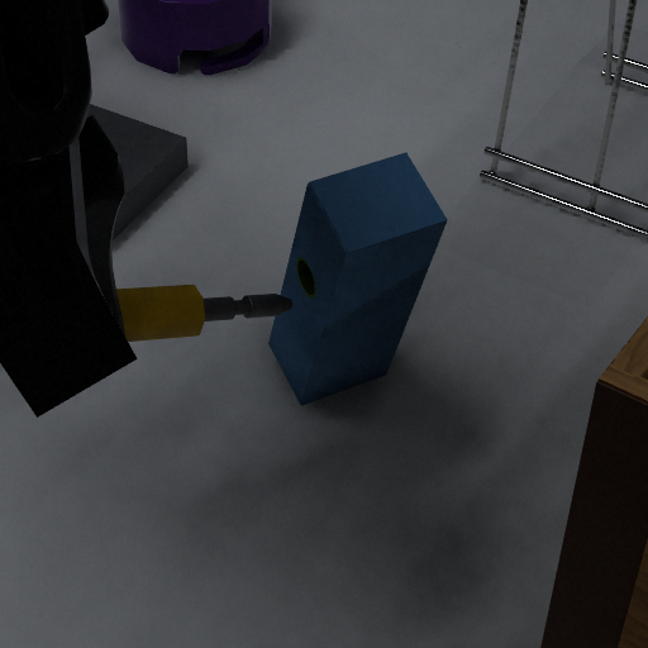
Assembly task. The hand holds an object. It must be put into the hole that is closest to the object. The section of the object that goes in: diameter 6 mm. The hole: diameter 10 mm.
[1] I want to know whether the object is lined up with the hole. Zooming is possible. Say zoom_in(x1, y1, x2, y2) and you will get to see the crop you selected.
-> zoom_in(180, 230, 360, 410)
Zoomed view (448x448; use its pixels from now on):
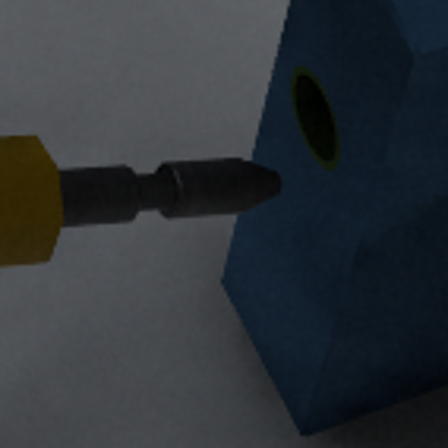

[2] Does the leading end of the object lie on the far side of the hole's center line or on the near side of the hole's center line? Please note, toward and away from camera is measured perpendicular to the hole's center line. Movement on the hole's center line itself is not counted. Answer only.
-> near side

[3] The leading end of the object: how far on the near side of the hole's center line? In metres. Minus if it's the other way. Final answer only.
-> 0.006

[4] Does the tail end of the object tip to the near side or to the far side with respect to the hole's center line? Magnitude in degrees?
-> near side, 13 degrees

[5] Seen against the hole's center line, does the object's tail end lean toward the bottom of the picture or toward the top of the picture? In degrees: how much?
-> up, 12 degrees

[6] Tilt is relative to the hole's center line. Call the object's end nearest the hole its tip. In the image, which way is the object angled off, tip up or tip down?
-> Tip down

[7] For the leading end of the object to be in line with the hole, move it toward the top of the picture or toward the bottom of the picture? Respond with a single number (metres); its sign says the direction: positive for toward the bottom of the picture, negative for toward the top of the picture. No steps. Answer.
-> -0.005

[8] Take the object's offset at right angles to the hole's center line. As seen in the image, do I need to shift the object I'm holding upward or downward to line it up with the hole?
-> upward

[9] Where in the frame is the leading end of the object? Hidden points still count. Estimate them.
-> (277, 182)

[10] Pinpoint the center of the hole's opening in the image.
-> (315, 117)

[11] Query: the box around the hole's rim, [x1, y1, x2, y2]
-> [294, 74, 336, 161]

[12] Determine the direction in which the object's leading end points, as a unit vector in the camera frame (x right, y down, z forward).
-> [0.83, -0.07, 0.55]

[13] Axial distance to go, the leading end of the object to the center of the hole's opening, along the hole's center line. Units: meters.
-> 0.009 m

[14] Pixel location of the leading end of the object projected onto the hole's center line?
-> (243, 141)

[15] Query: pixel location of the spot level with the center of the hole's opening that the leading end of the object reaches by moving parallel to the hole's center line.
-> (350, 158)
